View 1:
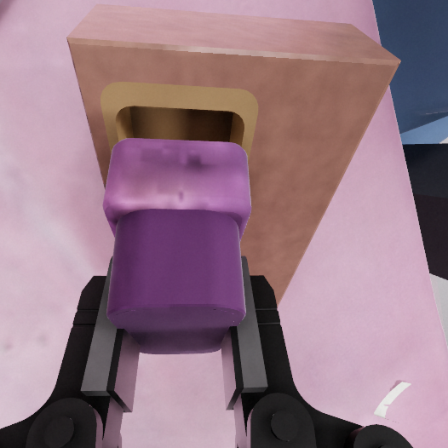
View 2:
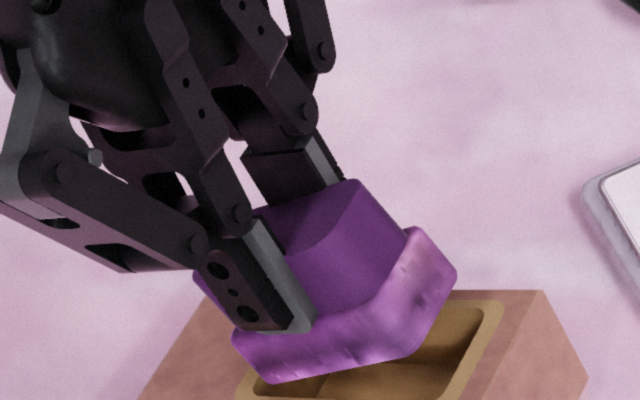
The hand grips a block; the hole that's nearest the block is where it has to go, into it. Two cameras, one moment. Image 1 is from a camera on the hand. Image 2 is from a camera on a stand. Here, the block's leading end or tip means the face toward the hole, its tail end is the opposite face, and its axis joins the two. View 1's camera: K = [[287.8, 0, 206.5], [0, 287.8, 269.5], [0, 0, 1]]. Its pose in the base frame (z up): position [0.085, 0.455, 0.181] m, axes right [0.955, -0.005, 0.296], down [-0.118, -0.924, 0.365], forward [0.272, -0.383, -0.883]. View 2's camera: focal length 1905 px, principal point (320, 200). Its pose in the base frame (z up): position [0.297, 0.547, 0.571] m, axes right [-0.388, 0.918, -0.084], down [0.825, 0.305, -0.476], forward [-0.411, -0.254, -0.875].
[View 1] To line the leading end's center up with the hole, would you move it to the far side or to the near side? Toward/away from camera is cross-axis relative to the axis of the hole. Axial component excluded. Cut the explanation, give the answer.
far side

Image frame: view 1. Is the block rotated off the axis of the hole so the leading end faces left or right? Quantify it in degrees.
1° left

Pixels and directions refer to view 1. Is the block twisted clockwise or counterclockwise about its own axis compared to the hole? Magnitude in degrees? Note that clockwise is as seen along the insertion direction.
0°

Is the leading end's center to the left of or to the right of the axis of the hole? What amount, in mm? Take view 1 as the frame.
0 mm

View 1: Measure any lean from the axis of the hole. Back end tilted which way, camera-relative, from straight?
Away from the camera.

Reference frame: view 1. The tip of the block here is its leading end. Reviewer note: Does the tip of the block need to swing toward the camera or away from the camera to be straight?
The tip needs to swing 14° away from the camera.
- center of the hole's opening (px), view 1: (181, 206)
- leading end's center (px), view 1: (181, 216)
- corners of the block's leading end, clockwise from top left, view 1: (109, 133), (249, 139), (218, 258), (143, 258)
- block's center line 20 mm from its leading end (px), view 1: (181, 271)
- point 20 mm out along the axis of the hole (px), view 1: (180, 248)
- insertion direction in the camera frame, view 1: [-0.04, -0.79, 0.62]
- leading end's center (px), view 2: (362, 331)
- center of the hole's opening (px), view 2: (366, 352)
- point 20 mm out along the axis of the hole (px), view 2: (335, 302)
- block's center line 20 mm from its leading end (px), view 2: (318, 282)
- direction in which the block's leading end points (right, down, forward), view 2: [0.62, 0.70, 0.36]
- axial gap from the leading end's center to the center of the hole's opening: 9 mm
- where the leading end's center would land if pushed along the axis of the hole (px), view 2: (375, 353)
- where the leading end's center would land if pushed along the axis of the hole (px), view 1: (181, 199)
